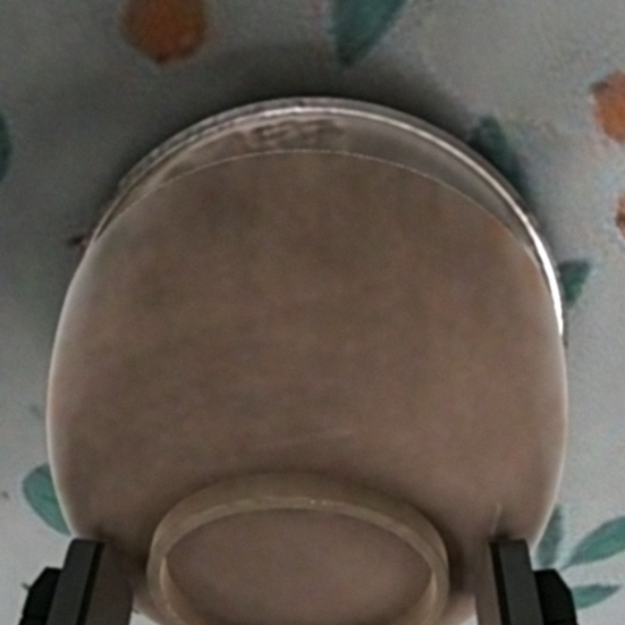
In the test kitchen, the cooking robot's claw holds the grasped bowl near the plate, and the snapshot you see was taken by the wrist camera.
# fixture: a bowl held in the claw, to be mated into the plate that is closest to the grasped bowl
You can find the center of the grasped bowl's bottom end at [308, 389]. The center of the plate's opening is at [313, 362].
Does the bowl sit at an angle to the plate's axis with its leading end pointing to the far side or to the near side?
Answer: Near side
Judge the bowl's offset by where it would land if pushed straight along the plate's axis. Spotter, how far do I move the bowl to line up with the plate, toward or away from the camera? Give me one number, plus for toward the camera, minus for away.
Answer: -6.0 mm
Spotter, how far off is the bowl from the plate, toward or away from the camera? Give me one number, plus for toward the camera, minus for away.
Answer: +6.0 mm
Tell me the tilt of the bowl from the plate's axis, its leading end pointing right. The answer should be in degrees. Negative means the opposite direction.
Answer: -1
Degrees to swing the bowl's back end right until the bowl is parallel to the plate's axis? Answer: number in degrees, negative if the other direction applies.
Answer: -1
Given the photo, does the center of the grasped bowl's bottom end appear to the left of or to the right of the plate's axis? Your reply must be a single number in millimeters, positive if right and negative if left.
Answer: -0.5
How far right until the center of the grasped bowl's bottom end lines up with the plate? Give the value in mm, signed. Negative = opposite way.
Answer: +0.5
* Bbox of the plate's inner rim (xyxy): [77, 116, 554, 553]
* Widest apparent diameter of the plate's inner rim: 476 px
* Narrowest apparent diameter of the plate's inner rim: 437 px
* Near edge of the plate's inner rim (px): [338, 115]
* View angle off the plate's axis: 24°
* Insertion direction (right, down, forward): [0.00, -0.23, 0.97]
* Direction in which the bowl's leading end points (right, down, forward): [0.00, -0.44, 0.90]
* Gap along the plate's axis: 29.1 mm
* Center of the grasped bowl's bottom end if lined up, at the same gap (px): [308, 412]
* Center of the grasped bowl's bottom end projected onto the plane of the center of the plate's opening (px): [313, 342]
